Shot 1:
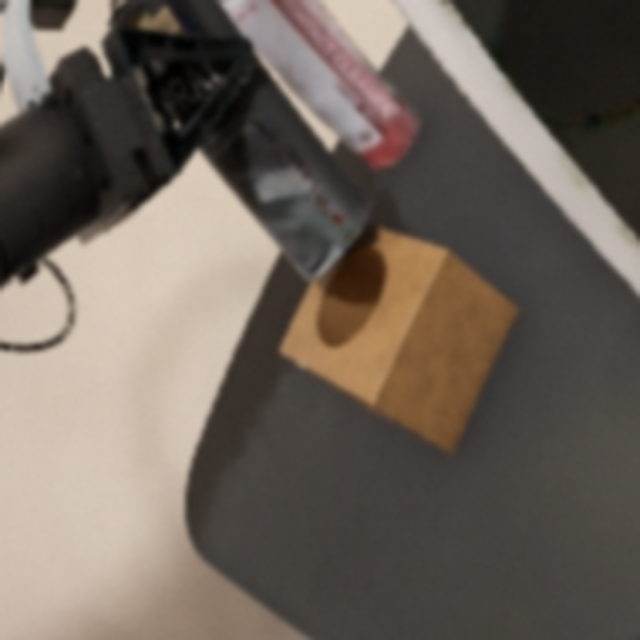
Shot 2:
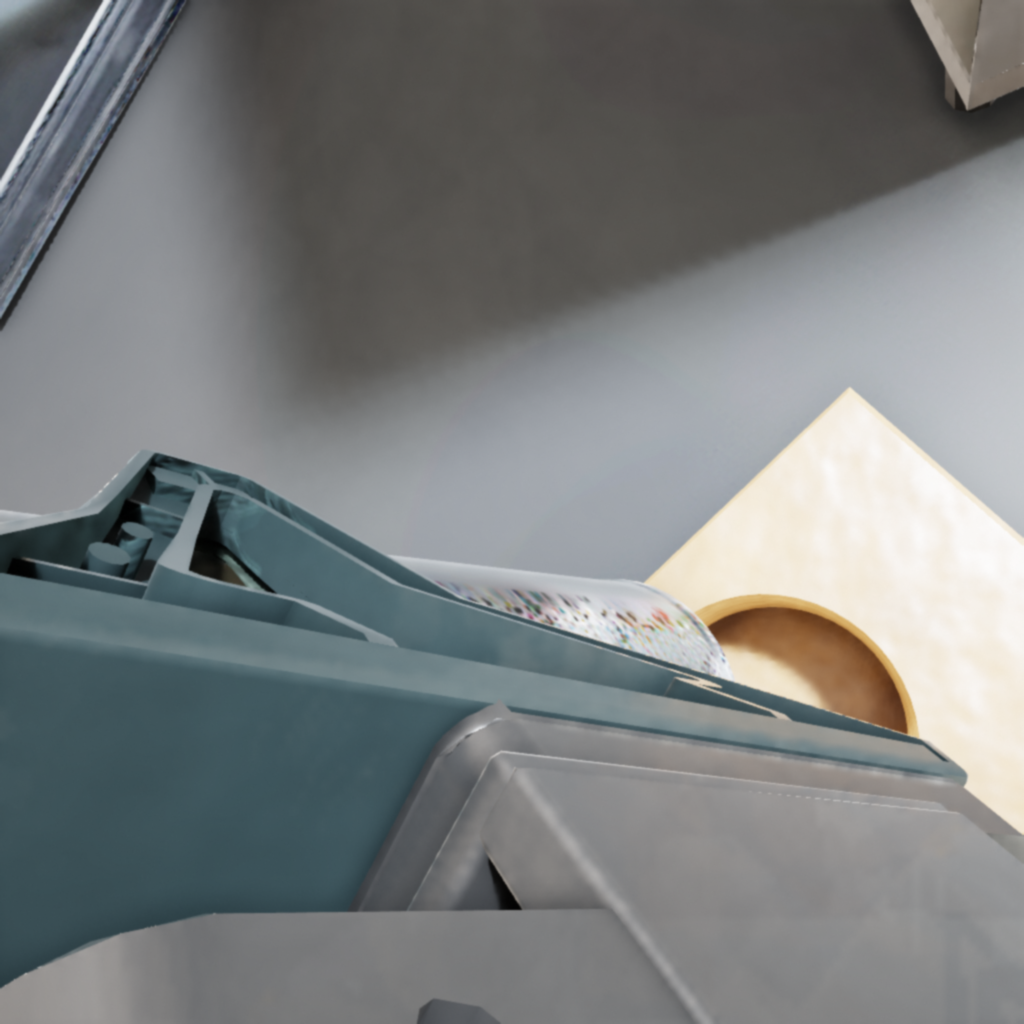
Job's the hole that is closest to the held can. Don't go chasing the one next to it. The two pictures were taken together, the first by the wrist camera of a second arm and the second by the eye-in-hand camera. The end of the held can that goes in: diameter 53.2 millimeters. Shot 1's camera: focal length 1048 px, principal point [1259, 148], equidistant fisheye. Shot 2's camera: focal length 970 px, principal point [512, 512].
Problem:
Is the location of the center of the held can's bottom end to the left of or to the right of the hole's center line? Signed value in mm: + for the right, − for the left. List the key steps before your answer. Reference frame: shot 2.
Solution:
Leading end at [616, 715], hole at [767, 735]
Gap along the axis ≈ 10.2 mm
Pushed straight in, it lands at [627, 713]
Its miss has a component of 139.4 px to the left
Scale that way ≈ 5.07 px/mm
Offset = 139.4 / 5.07 = 27.5 mm
Final answer: -27.5
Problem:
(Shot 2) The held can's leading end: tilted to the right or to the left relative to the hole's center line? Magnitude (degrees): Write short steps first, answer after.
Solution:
Leading end at [616, 715]
10 mm back along its center line: [588, 718]
If it were straight, that would be at [604, 716]
The difference has a component of 16.7 px to the left
At about 5.28 px/mm, that's 16.7 / 5.28 = 3.2 mm
Its rear end leans asin(3.2 / 10) = 19° that way, so its leading end points to the right
Final answer: right, 19 deg
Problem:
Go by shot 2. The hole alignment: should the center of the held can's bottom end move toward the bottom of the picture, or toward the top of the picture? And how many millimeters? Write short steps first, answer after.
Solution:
Leading end at [616, 715], hole at [767, 735]
Gap along the axis ≈ 10.2 mm
Pushed straight in, it lands at [627, 713]
Its miss has a component of 19.5 px toward the top of the picture
Scale that way ≈ 5.15 px/mm
Offset = 19.5 / 5.15 = 3.8 mm
Final answer: down, 3.8 mm
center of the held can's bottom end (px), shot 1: [340, 242]
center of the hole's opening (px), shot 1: [350, 296]
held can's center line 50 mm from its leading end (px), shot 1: [277, 167]
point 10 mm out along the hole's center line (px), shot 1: [336, 285]
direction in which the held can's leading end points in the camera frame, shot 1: [0.31, 0.73, 0.61]
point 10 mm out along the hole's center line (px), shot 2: [763, 737]
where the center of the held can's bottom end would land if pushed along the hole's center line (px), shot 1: [353, 252]
